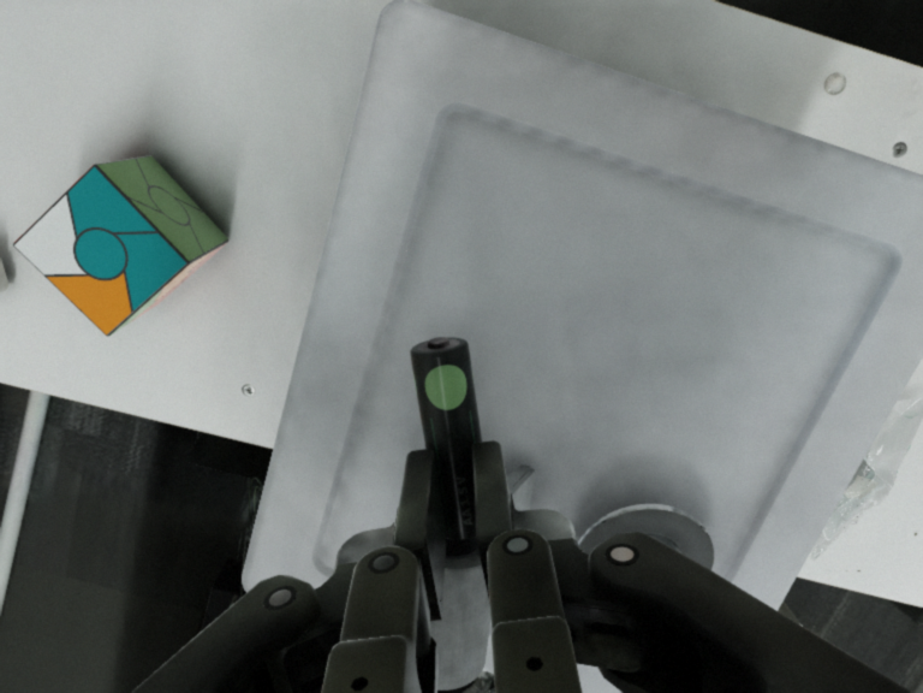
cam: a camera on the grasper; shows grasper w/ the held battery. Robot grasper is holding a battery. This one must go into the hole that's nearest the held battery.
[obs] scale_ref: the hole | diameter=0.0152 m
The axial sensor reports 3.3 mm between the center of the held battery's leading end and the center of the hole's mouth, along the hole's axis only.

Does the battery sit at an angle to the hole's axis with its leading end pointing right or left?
right
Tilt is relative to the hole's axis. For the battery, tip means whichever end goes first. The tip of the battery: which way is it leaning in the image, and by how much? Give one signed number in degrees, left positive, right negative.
-13°
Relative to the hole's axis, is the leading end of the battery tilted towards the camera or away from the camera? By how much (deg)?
towards, 3°
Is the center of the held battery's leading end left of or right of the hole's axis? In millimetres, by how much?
right, 3.6 mm
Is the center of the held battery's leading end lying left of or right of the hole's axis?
right
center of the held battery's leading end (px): (466, 527)
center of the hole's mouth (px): (451, 537)
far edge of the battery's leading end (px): (468, 513)
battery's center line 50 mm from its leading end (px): (438, 342)
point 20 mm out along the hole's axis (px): (458, 469)
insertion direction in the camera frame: [-0.09, 0.94, 0.33]
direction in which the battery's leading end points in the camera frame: [0.14, 0.95, 0.27]
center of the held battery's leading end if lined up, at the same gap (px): (452, 526)
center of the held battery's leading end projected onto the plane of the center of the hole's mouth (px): (465, 538)
